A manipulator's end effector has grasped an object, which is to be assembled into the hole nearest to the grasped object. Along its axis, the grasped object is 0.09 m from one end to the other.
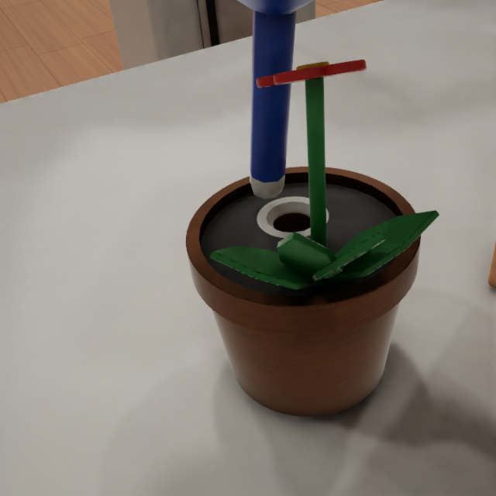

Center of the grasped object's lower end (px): [266, 190]
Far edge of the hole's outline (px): [291, 202]
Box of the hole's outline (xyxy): [268, 202, 317, 231]
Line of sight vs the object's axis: 51.6°
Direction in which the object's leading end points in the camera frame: [-0.01, 0.72, 0.69]
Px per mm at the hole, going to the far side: 1.9
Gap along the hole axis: 6.2 mm
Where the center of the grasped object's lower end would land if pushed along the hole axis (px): [268, 206]

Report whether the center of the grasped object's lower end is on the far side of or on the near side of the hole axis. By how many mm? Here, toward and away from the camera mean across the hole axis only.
6.3 mm to the far side

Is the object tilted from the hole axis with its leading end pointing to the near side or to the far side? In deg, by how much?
5.6° to the far side
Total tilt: 8.2°
